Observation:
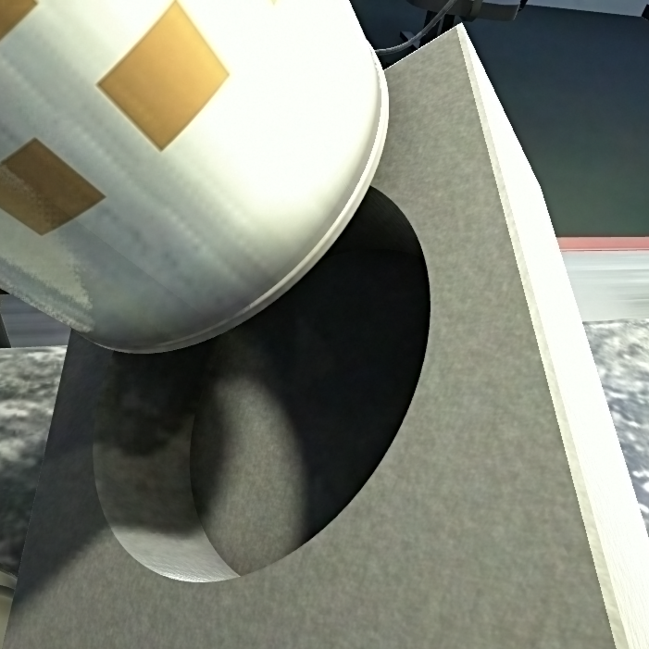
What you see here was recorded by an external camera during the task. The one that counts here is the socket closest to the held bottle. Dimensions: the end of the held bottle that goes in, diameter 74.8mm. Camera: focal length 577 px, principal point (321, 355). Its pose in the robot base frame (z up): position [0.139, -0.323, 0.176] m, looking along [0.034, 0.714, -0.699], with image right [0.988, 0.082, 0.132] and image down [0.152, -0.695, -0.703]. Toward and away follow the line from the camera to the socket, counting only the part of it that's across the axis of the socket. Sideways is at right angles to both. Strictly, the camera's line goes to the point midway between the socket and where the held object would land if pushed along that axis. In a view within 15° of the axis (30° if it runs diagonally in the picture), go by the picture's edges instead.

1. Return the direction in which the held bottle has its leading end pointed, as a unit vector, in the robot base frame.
[0.52, 0.34, -0.79]
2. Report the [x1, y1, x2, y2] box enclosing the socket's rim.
[93, 174, 429, 580]
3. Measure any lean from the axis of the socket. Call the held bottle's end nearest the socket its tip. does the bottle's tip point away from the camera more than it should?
yes
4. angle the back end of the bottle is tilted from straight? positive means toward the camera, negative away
+8°
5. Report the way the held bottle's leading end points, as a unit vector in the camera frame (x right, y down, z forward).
[0.43, 0.39, 0.81]
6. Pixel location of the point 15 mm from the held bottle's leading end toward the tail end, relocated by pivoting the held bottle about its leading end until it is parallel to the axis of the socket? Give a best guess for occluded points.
(137, 115)
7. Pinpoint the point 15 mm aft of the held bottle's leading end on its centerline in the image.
(146, 112)
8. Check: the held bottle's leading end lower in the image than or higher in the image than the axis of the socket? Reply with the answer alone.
Higher
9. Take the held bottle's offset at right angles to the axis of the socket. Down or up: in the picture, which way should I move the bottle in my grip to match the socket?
down
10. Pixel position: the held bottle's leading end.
(200, 171)
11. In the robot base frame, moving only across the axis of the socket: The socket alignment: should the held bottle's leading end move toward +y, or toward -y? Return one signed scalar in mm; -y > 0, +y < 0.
28.4
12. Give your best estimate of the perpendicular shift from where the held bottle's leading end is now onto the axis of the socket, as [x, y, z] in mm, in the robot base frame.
[0.5, -28.4, -11.2]
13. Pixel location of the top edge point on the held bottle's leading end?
(325, 21)
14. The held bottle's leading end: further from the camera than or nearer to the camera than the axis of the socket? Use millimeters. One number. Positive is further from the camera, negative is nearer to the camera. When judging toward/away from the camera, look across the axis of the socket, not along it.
18.9
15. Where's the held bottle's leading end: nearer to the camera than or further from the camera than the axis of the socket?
Further
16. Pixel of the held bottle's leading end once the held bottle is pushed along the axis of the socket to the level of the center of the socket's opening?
(258, 221)
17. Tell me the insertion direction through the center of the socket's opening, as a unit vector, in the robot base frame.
[0.64, 0.29, -0.71]
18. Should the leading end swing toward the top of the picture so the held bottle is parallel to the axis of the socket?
Yes
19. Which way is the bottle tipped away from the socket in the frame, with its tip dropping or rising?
dropping
